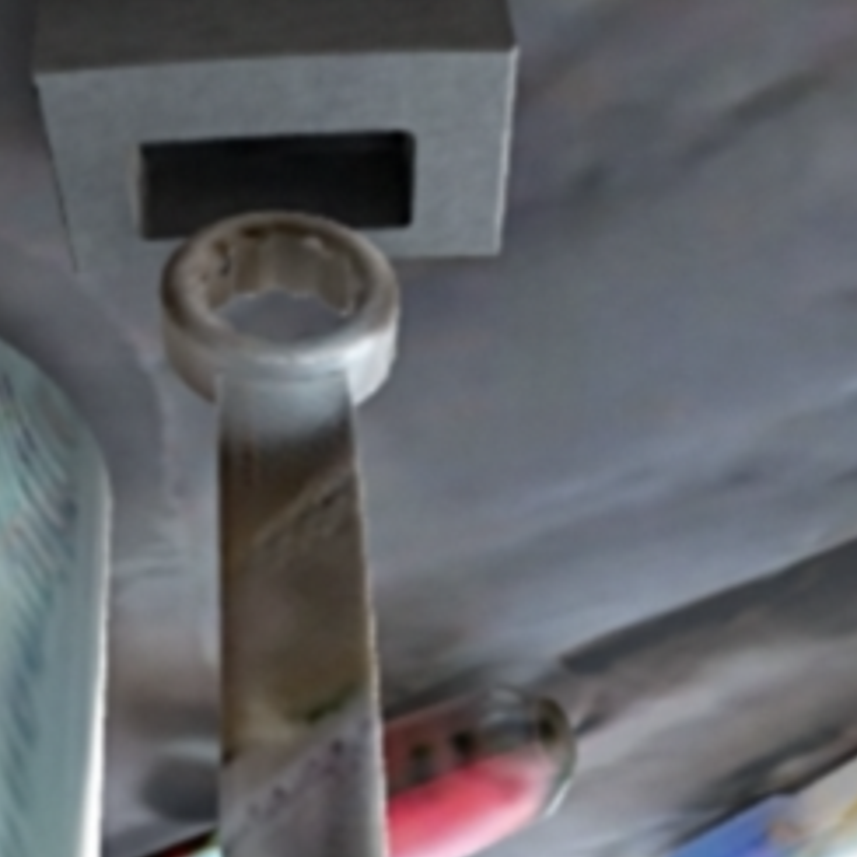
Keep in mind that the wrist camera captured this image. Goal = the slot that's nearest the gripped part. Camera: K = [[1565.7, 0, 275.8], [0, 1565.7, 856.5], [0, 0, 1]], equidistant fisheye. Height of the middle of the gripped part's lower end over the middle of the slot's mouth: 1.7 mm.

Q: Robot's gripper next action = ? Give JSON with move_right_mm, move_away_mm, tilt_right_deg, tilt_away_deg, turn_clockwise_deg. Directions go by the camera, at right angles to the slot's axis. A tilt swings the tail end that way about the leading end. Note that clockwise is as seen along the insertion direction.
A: {"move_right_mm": 0.0, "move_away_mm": -5.9, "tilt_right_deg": 1, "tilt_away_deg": 6, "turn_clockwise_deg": -3}

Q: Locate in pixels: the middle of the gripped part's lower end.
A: (273, 239)

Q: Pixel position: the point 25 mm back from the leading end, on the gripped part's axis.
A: (275, 419)

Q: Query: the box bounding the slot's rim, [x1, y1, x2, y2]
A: [120, 129, 416, 242]

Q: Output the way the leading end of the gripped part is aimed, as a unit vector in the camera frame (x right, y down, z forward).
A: [-0.01, -0.88, 0.47]

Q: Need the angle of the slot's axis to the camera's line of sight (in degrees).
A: 43

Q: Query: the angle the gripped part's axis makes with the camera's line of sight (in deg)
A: 40

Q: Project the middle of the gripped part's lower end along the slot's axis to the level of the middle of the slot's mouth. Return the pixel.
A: (273, 228)
